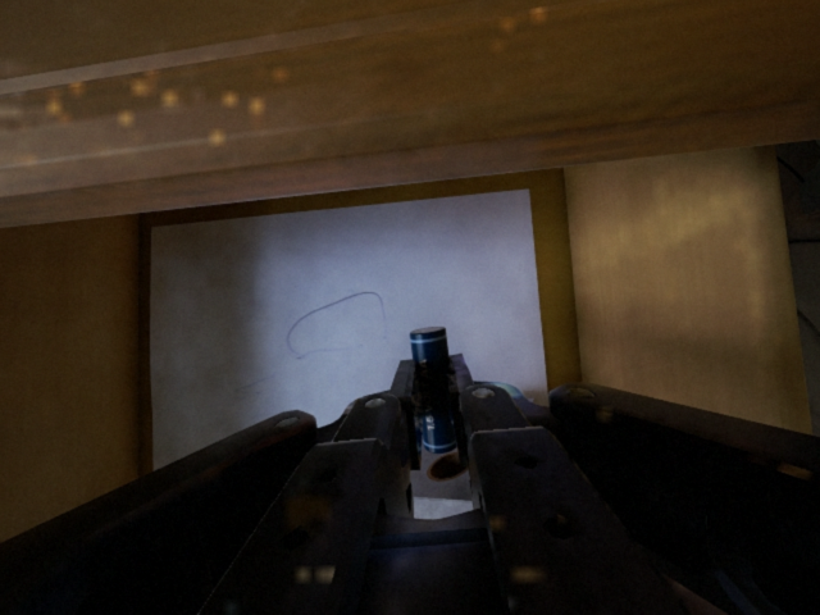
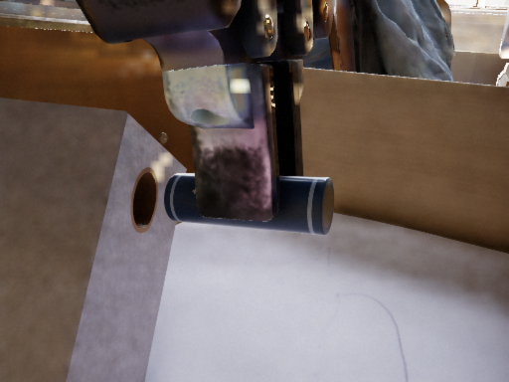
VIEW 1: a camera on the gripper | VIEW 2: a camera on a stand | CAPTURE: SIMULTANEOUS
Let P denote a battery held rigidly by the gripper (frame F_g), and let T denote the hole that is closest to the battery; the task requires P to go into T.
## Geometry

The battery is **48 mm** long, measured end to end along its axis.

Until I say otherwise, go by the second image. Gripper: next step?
Swing the battery's tail end 3° toward the bottom of the picture and 15° away from the viewer, pivoting on its leading end. Shift the battery 2.3 mm toward the bottom of the picture. Then slide it straight in.
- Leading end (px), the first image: (441, 445)
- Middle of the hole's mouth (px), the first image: (449, 465)
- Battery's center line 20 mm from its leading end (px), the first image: (434, 398)
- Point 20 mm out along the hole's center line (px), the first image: (432, 417)
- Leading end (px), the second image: (174, 197)
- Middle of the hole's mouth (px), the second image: (145, 200)
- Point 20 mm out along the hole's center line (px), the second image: (207, 209)
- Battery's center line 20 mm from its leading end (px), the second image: (232, 201)
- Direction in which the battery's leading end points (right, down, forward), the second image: [-0.91, -0.05, 0.42]
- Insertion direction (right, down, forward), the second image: [-0.98, -0.13, 0.16]
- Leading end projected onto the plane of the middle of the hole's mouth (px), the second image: (145, 193)
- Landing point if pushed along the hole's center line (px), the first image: (449, 468)
